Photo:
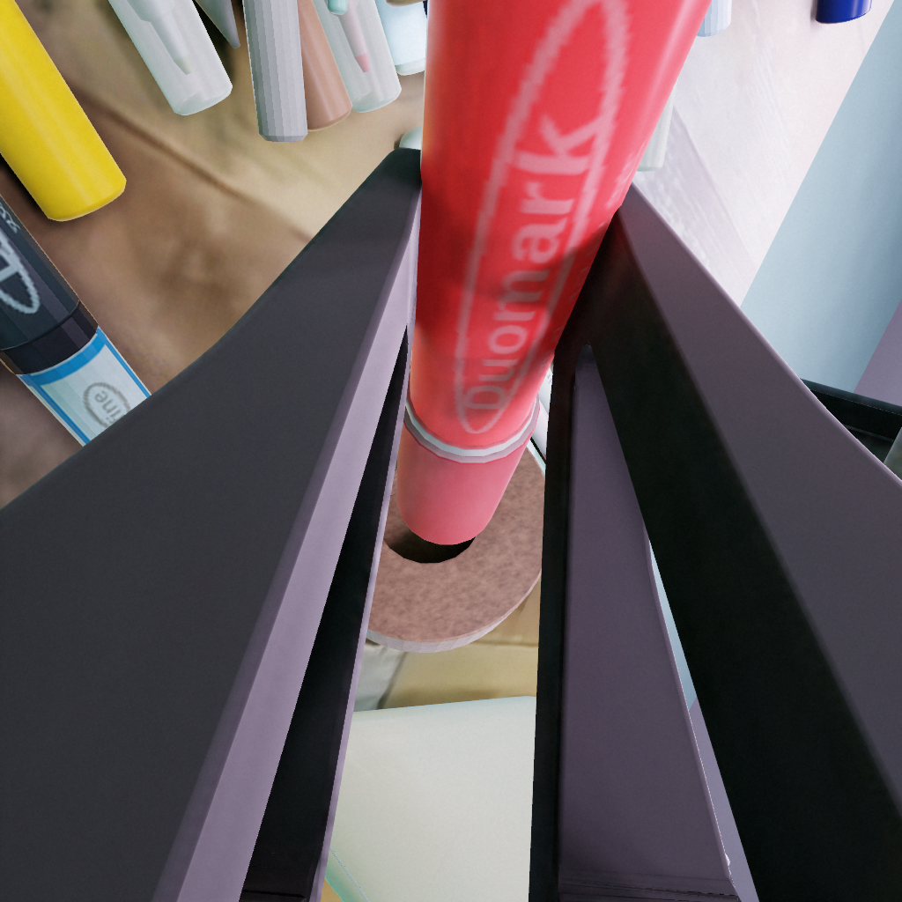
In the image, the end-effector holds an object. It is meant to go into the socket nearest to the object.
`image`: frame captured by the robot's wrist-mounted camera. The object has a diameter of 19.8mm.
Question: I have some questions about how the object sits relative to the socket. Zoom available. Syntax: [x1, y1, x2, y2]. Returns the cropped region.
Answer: [130, 110, 560, 540]
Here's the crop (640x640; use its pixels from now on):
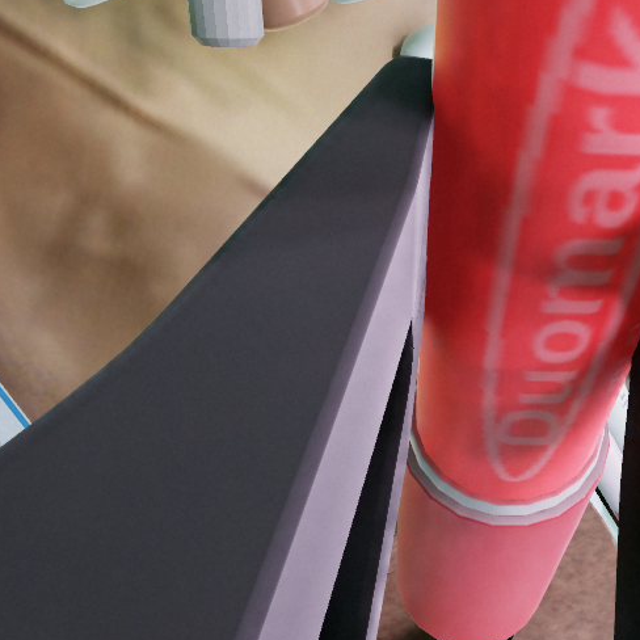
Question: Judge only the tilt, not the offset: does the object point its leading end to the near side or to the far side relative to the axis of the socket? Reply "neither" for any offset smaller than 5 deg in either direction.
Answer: neither
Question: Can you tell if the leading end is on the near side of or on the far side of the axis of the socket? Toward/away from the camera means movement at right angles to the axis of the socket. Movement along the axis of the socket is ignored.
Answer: near side
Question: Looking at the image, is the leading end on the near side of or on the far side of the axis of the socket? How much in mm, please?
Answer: near side, 2 mm
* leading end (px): (469, 577)
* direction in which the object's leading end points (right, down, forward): [-0.08, 0.39, 0.92]
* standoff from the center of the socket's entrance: 17 mm
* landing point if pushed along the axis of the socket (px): (461, 614)
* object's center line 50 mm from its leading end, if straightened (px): (514, 389)
